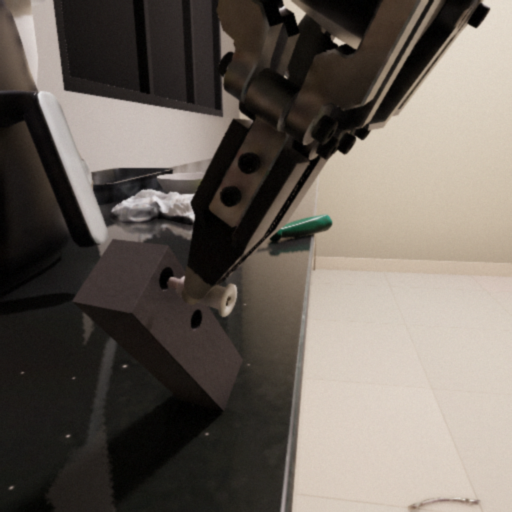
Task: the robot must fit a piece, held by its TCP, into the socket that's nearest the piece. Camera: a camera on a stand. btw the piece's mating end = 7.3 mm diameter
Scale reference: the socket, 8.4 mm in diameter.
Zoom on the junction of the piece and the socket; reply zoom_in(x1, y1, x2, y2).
zoom_in(130, 220, 260, 350)
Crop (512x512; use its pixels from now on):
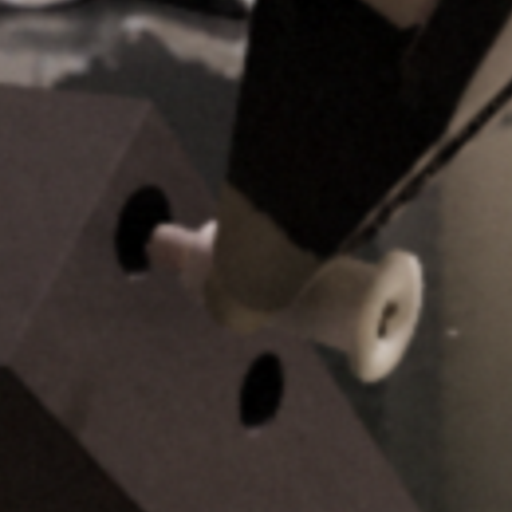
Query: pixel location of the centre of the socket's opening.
(144,232)
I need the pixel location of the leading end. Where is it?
(155,242)
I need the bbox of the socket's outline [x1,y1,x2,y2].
[115, 184, 171, 279]
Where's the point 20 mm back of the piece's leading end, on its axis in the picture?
(356,307)
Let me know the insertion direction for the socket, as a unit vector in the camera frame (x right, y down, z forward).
[-0.91, -0.11, 0.40]
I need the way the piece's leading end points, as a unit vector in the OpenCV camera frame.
[-0.90, -0.25, 0.35]
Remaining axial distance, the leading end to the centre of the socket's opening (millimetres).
2.7 mm
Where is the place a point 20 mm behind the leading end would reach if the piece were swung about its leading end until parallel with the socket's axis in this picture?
(357,273)
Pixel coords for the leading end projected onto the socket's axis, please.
(169,235)
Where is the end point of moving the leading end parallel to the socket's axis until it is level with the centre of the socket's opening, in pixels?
(129,238)
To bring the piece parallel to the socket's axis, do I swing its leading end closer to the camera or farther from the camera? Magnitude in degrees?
Farther, 3.8 degrees
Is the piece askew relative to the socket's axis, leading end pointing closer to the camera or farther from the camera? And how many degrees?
Closer, 3.8 degrees
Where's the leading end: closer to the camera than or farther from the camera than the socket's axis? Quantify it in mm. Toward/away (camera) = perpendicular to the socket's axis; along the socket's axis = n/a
Closer, 2.0 mm
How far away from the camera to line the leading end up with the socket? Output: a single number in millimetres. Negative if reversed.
2.0
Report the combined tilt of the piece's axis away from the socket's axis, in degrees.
8.7 degrees
